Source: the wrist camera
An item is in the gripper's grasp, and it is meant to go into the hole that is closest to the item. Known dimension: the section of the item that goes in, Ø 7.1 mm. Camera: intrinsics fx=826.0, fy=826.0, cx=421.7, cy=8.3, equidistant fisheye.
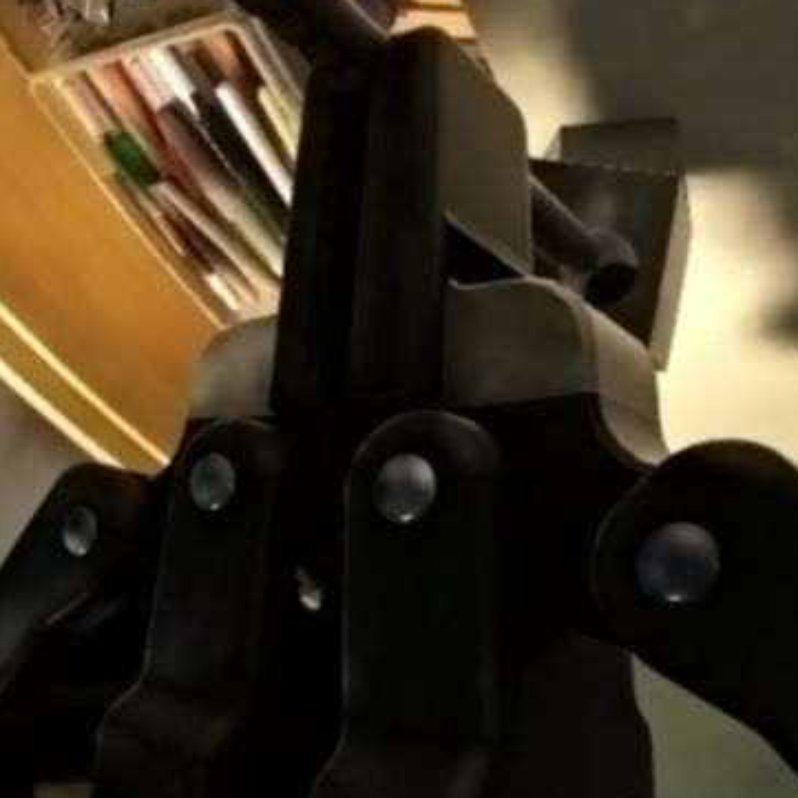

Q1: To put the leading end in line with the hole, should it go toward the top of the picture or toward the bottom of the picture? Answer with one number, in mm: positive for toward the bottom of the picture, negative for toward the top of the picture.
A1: -0.6
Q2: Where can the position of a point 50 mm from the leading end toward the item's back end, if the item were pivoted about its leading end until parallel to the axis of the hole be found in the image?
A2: [515, 154]
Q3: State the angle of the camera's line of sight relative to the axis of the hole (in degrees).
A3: 16 degrees
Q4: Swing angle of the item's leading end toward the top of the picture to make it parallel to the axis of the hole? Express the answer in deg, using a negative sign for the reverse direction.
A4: 8
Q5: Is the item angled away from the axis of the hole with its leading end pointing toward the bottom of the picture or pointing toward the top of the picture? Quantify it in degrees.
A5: Down, 8 degrees
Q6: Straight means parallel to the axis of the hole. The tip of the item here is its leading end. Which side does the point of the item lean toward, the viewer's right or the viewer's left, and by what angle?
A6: The viewer's right, 12°
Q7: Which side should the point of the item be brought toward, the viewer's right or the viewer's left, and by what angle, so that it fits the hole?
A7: The viewer's left, 12°
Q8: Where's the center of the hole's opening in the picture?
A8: [598, 269]
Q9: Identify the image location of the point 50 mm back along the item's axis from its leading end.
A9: [420, 112]
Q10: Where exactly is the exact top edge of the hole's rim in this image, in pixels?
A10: [595, 232]
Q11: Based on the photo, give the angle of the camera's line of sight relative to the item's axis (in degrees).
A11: 30 degrees
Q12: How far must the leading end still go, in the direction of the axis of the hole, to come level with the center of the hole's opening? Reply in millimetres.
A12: 2.8 mm
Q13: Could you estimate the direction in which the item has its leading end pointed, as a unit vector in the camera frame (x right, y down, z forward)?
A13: [0.53, 0.57, 0.63]
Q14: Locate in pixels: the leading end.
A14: [596, 268]
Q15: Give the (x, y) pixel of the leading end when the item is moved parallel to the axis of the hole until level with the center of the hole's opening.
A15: [599, 272]
